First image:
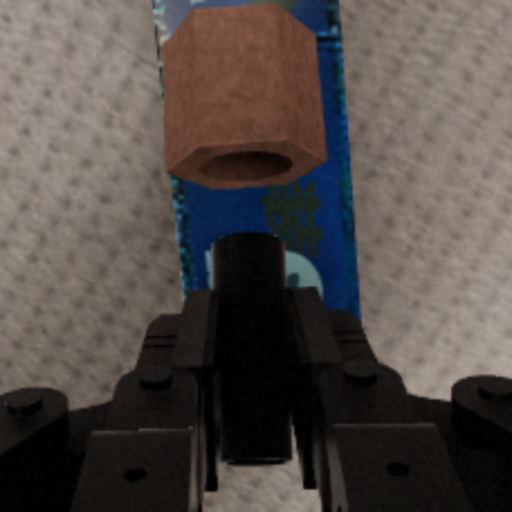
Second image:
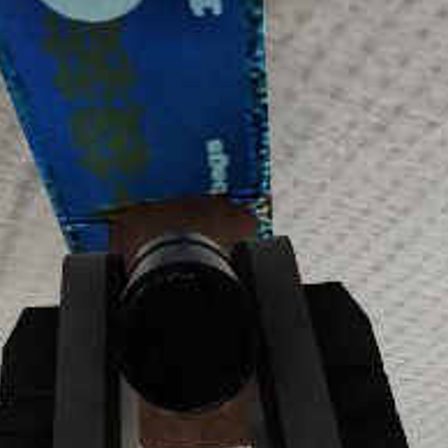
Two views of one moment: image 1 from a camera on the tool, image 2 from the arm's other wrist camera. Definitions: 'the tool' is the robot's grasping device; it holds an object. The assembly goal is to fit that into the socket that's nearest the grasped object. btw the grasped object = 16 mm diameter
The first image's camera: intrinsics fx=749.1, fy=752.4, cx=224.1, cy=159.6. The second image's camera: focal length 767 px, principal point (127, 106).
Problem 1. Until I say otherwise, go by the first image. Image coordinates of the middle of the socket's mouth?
(246, 167)

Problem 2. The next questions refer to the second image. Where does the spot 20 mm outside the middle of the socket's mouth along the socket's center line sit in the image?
(185, 362)

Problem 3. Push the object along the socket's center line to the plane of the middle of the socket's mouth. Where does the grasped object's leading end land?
(184, 287)

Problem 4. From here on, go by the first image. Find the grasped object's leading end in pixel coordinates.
(247, 245)

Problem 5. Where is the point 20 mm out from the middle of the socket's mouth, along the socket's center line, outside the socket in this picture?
(251, 261)

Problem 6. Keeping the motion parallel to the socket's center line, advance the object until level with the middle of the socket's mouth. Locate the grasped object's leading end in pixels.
(244, 182)

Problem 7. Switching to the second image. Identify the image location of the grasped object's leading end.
(182, 284)

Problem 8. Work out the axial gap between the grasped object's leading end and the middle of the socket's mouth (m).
0.0142 m

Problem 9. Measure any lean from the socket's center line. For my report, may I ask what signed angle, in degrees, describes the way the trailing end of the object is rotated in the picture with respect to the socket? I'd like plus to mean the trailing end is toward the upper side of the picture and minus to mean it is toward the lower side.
-9°

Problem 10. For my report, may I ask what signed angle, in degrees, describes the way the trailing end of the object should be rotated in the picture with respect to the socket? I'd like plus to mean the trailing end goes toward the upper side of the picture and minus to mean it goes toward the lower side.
+9°

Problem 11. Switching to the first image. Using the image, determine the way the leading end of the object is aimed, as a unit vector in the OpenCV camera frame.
[-0.02, -0.88, 0.47]

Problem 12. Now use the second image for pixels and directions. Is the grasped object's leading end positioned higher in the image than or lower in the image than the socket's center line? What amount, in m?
Higher, 0.0109 m

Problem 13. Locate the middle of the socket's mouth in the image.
(188, 355)

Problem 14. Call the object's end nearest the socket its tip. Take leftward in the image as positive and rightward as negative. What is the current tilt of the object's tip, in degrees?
2°

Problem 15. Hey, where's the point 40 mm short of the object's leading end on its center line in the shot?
(186, 329)
